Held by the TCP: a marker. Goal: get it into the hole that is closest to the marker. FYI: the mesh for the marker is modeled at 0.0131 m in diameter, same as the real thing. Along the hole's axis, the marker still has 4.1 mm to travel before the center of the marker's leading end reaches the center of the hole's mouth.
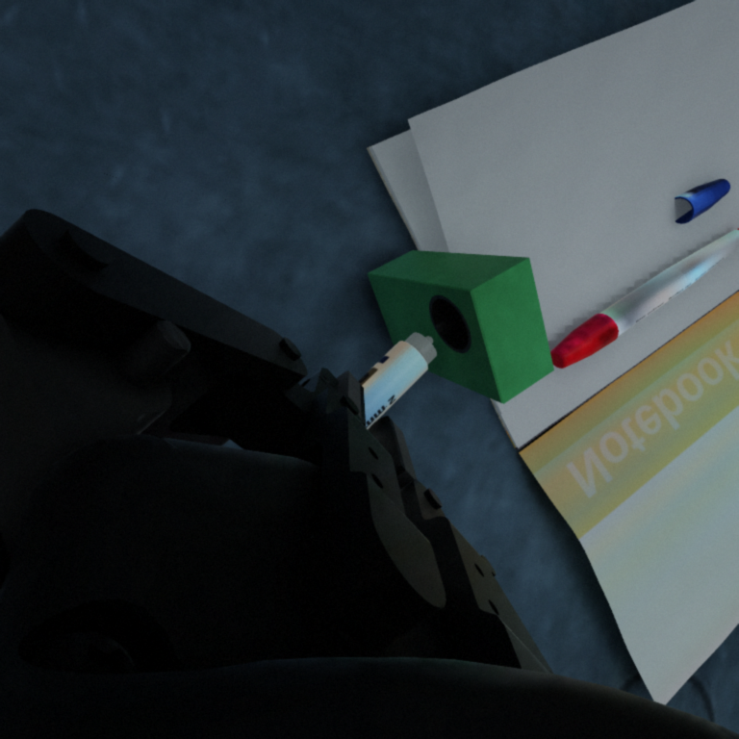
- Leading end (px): [431, 337]
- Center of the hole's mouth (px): [449, 324]
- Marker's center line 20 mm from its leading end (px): [390, 378]
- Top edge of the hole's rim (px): [435, 300]
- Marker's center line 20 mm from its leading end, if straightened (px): [382, 366]
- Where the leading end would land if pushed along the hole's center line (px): [441, 332]

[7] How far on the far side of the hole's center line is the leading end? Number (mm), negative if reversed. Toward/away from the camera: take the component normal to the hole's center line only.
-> +7.6

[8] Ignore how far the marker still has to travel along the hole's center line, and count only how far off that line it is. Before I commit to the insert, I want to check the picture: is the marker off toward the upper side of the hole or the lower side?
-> It's off toward the lower side in the picture.

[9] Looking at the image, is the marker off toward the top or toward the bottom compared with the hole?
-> It's off toward the bottom of the image.

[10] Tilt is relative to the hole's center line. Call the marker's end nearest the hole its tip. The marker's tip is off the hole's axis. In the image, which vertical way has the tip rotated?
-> Up

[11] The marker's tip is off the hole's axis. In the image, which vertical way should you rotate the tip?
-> Down

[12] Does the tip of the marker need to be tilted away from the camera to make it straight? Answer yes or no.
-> yes

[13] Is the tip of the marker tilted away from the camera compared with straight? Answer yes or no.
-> no
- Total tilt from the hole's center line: 14°
